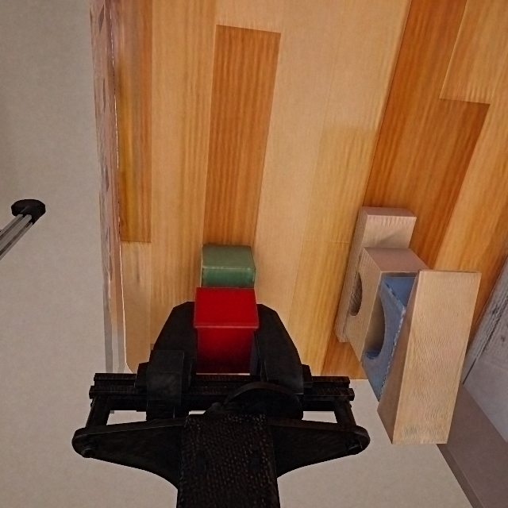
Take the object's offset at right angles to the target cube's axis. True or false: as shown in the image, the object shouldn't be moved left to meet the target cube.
True
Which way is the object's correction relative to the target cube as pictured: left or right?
Right
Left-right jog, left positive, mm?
-2.8 mm
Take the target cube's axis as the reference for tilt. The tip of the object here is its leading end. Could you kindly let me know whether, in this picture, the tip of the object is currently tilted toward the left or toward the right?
The tip is tilted toward the right.
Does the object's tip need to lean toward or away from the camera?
It needs to lean away from the camera.
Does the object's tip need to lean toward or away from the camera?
It needs to lean away from the camera.
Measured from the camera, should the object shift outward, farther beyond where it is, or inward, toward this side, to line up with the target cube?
Outward
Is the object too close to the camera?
Yes.
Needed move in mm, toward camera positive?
-2.4 mm
